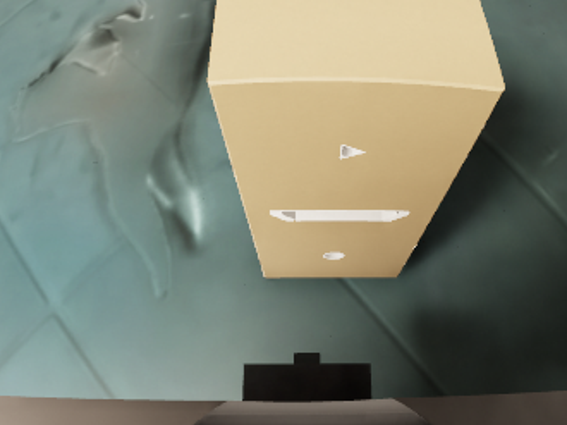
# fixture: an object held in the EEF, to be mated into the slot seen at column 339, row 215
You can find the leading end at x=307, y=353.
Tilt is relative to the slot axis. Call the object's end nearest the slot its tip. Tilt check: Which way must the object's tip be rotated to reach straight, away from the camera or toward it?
The tip must be rotated 10° toward the camera.
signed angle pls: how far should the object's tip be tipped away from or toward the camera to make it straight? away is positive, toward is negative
-10°
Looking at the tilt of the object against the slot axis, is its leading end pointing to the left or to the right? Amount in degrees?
0 deg
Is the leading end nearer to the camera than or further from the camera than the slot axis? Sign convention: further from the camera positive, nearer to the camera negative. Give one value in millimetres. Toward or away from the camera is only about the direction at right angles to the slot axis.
-9
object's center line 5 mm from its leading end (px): x=307, y=374
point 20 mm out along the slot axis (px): x=342, y=287
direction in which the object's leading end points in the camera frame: [0.01, -0.94, 0.34]
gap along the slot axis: 38 mm
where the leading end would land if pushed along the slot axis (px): x=305, y=201
